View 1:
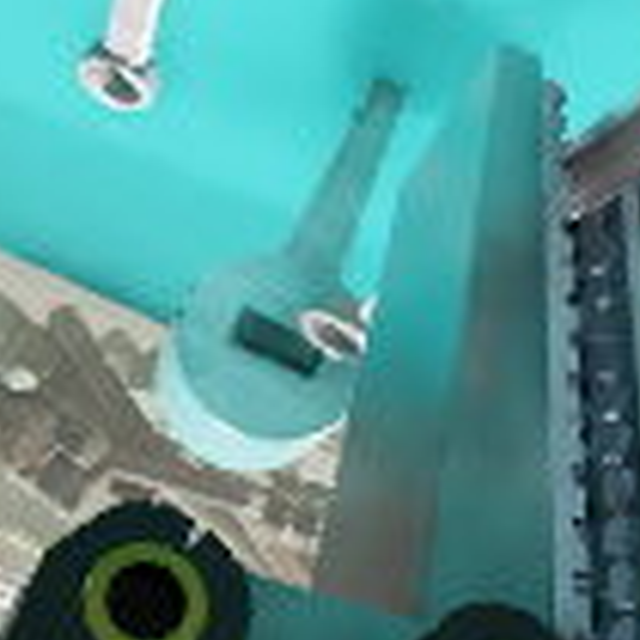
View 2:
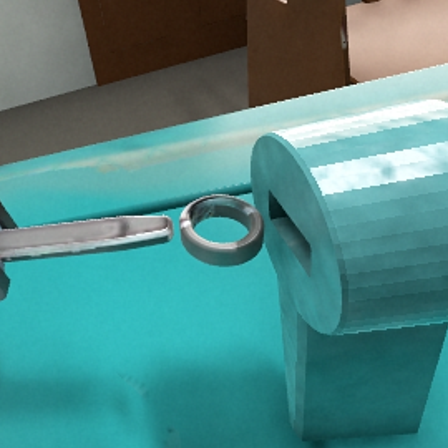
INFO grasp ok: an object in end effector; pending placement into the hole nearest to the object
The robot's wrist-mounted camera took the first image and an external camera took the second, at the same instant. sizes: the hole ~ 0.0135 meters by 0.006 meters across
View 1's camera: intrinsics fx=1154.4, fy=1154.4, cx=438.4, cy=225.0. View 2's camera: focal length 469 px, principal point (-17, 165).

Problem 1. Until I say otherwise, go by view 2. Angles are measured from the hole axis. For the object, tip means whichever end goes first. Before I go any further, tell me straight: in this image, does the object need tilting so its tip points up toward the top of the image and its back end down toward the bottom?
Yes

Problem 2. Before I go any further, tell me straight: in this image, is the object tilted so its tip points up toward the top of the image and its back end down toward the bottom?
No

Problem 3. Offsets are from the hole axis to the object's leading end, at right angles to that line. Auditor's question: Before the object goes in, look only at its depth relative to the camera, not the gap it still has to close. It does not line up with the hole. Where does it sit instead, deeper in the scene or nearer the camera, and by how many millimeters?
Deeper in the scene, 6.9 mm

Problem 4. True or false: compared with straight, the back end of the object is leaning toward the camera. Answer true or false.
false

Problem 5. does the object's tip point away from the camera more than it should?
no

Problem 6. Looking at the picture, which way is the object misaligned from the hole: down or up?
Up
